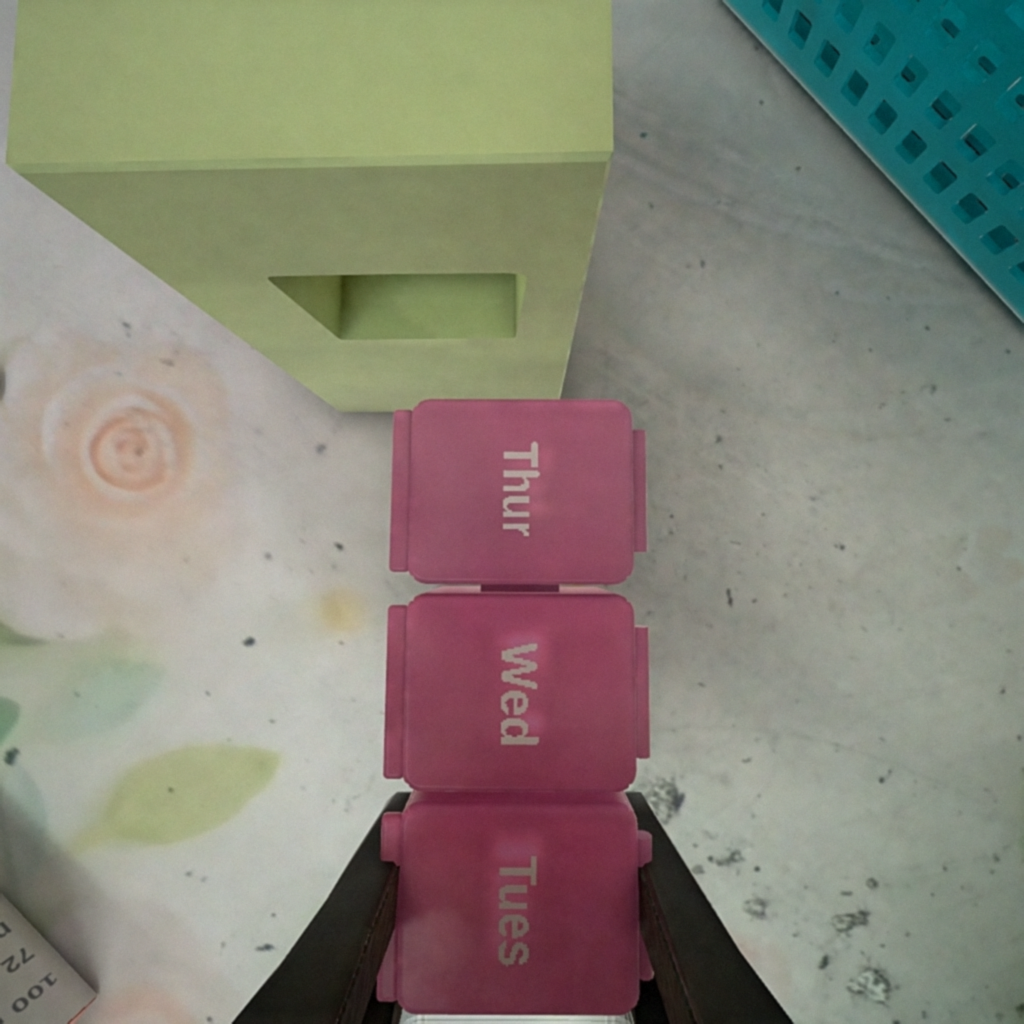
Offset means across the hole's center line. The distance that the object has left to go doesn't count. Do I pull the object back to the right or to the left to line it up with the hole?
left
